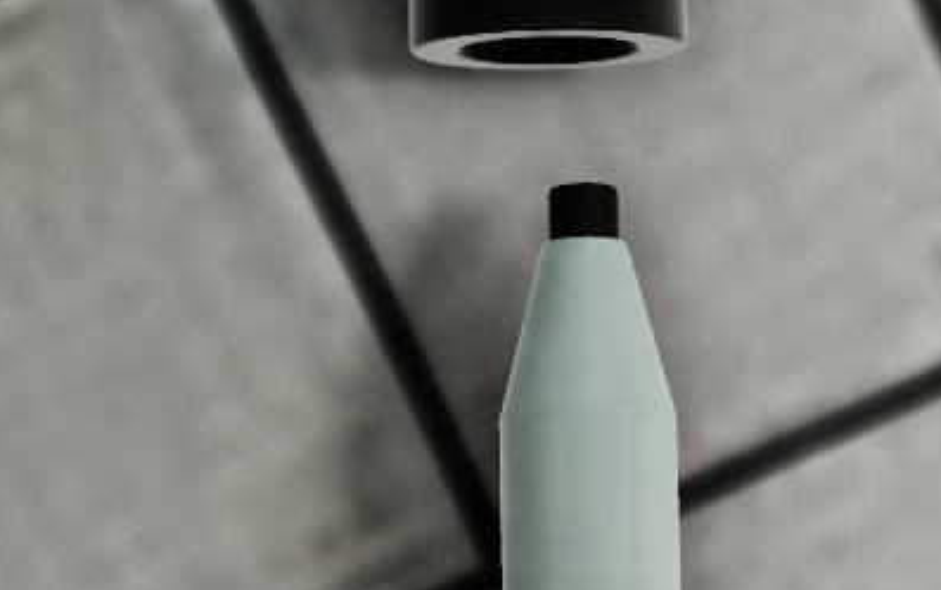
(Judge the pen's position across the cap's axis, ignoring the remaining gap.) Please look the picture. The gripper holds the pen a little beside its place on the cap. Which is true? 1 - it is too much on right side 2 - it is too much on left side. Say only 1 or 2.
1
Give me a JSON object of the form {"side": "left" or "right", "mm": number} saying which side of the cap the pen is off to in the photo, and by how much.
{"side": "right", "mm": 1.8}
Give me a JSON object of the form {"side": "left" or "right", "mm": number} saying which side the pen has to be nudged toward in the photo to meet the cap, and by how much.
{"side": "left", "mm": 1.8}
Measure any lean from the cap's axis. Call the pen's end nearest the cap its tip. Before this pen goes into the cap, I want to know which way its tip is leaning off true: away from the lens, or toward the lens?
Away from the lens
